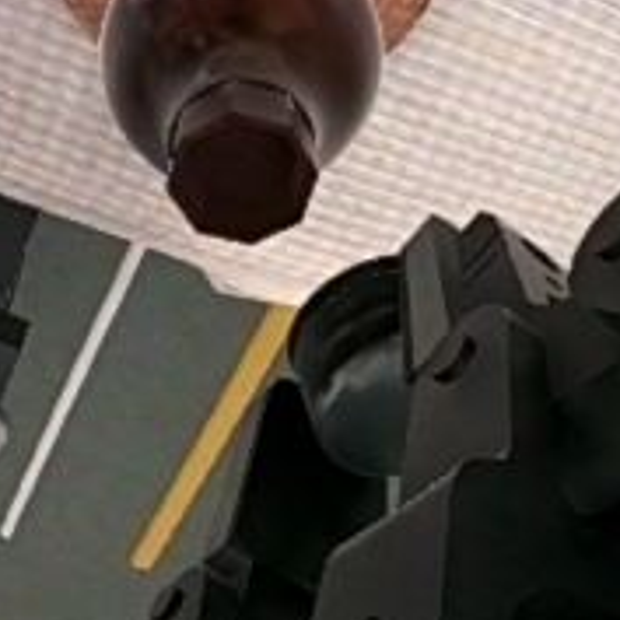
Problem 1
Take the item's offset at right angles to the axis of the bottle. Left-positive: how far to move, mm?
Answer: 18 mm
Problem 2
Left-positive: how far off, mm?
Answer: -18 mm
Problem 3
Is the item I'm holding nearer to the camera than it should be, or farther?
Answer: It's farther than it should be.
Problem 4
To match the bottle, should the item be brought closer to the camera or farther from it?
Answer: Closer
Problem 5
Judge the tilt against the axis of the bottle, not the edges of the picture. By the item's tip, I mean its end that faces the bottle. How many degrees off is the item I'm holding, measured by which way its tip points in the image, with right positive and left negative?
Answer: -7°
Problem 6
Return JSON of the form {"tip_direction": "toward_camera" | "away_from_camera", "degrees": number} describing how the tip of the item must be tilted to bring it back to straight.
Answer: {"tip_direction": "away_from_camera", "degrees": 4}
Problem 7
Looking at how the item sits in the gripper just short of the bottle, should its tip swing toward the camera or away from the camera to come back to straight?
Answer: Its tip should swing 4° away from the camera.
